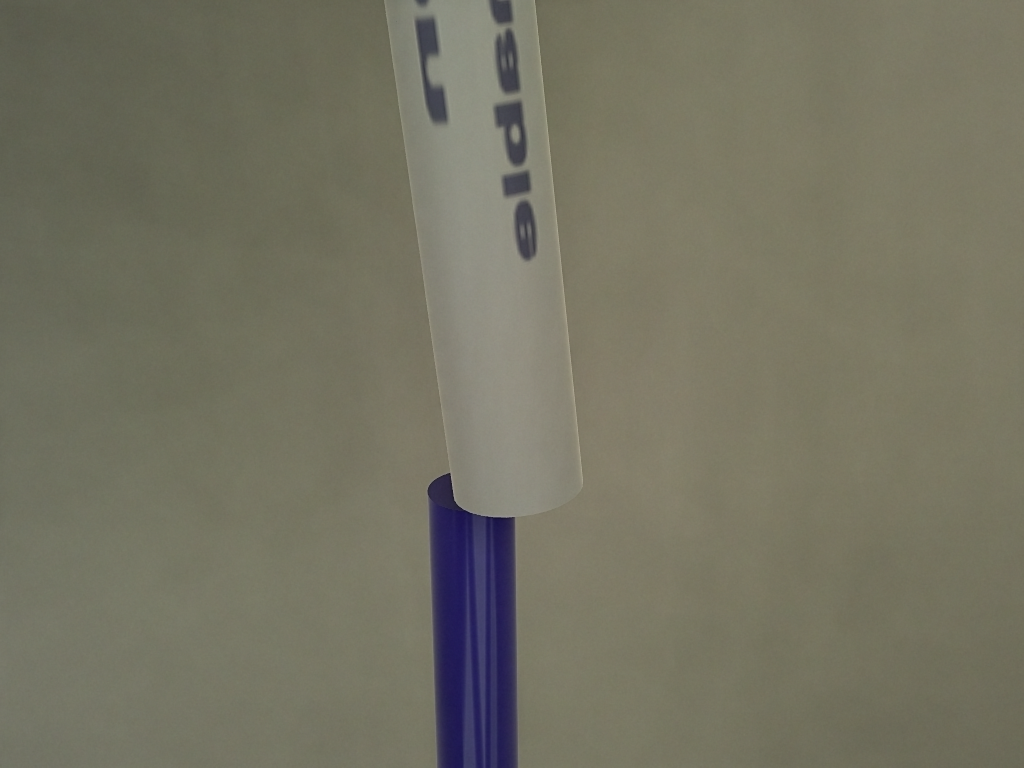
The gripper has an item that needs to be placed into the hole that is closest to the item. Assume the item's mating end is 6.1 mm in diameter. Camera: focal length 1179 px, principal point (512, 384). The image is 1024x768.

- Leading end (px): (471, 489)
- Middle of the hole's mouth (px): (518, 487)
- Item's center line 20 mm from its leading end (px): (476, 725)
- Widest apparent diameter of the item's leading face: 88 px
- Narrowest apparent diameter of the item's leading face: 42 px
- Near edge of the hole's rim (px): (522, 511)
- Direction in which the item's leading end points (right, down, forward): [-0.01, -0.92, -0.39]
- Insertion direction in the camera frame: [-0.11, -0.94, -0.33]
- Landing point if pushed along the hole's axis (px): (466, 457)
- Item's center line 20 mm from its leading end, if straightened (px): (504, 734)
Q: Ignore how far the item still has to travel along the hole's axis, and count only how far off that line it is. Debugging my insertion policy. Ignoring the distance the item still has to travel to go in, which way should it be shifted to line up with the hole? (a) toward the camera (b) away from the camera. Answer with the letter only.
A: a
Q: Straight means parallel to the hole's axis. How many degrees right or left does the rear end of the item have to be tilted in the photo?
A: 5.8° right.
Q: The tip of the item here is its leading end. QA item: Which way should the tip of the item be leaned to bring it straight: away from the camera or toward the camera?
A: The tip should be leaned 3.9° away from the camera.
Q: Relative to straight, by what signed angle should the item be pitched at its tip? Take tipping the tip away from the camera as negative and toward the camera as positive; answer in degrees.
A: -3.9°
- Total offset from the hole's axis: 6.7 mm
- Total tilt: 7.0 deg
